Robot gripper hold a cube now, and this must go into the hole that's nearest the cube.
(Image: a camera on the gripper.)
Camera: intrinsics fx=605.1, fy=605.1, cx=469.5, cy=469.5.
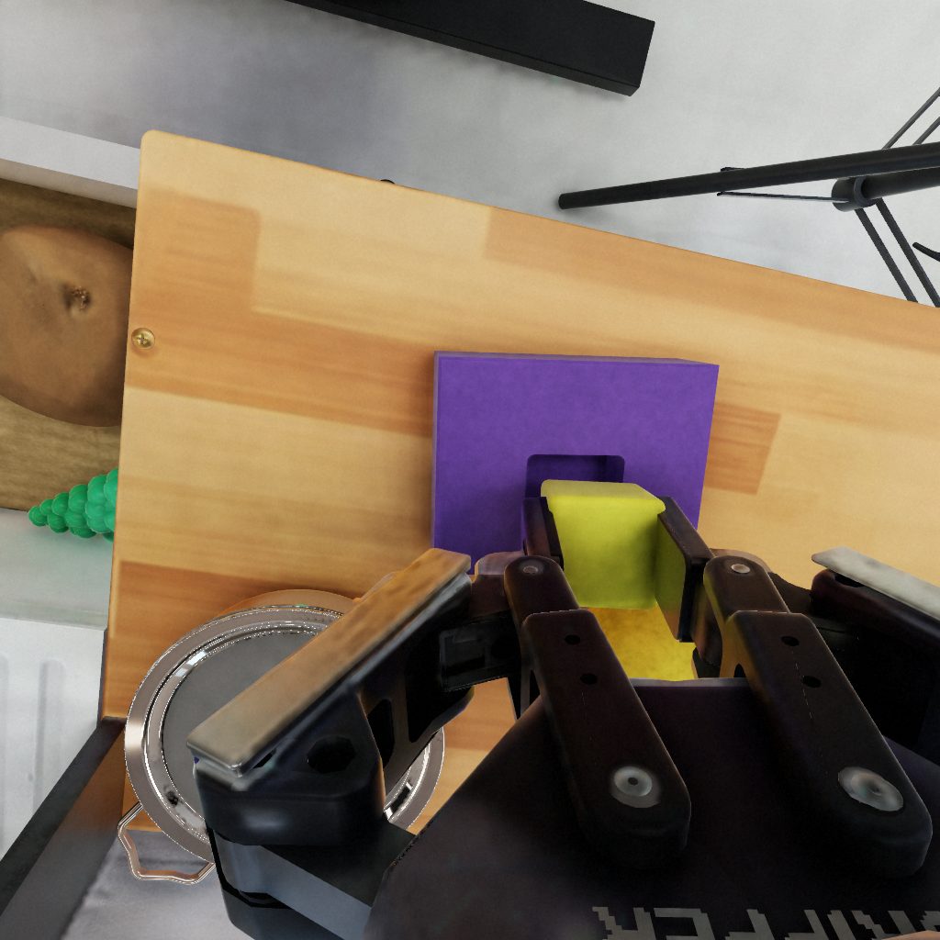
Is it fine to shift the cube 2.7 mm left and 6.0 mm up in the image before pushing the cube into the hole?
Not yet. Tilt the cube's back end 7.5° right and 6.5° down in the image, pivoting on its leading end. Then make that move, and slide it straight in.
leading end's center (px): (586, 528)
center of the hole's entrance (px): (573, 502)
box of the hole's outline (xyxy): [521, 454, 625, 549]
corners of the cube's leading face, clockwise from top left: (541, 478), (638, 483), (631, 577), (536, 572)
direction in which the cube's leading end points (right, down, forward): [0.03, -0.14, 0.99]
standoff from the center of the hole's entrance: 6.7 mm
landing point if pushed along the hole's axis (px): (580, 520)
